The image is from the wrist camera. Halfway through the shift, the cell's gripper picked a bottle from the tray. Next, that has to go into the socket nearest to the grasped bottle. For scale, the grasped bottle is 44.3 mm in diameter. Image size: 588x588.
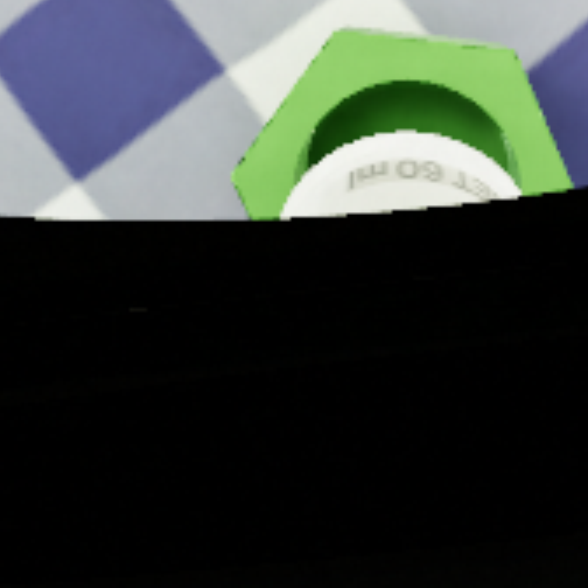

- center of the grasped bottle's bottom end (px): (405,255)
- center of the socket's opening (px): (407,194)
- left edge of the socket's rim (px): (292,195)
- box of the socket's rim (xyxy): [292, 80, 521, 306]
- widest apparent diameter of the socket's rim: 230 px
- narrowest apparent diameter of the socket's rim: 225 px
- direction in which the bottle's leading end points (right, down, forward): [-0.01, -0.49, 0.87]
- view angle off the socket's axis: 8°
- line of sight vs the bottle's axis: 25°
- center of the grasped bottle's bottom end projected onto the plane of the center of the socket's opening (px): (406,218)
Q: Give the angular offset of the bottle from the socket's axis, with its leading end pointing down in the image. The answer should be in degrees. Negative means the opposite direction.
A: -14
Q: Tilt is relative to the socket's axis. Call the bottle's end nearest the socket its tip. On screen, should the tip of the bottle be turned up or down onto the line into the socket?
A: down
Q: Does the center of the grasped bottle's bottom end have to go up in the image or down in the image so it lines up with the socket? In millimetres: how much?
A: 4.8 mm up
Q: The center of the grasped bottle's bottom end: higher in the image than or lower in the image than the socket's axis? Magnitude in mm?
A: 4.8 mm lower
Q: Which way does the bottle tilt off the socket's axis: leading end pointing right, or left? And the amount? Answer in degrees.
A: 1° left
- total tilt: 14°
